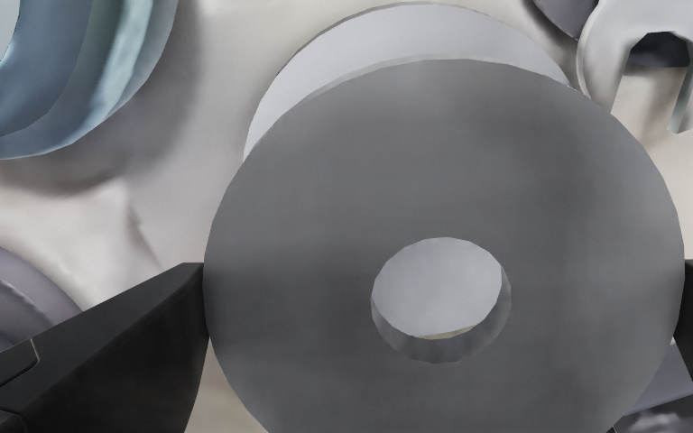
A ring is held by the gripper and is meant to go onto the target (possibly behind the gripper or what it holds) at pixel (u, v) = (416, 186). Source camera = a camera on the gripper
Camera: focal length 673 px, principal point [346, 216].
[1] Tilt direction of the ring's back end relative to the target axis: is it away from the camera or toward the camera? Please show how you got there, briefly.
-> If it were straight, the ring would be seen about 29° from end-on
It's seen about 26° from end-on
Its back end leans 29 - 26 = 3° toward the camera, so its leading end points away from the camera
Final answer: toward

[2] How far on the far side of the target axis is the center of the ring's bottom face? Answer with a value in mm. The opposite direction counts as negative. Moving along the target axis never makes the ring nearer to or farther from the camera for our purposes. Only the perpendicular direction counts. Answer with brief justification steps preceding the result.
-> Leading end at [435, 281], target at [416, 186]
Gap along the axis ≈ 35.6 mm
Pushed straight on, it lands at [417, 203]
Its miss has a component of 16.5 px away from the camera
Scale that way ≈ 4.36 px/mm
Offset = 16.5 / 4.36 = 3.8 mm
Final answer: 3.8
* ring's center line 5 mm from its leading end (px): [439, 295]
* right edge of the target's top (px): [593, 144]
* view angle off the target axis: 21°
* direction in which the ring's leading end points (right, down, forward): [0.02, -0.34, 0.94]
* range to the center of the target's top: 14.4 cm
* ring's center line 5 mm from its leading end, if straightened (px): [439, 296]
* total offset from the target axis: 3.8 mm
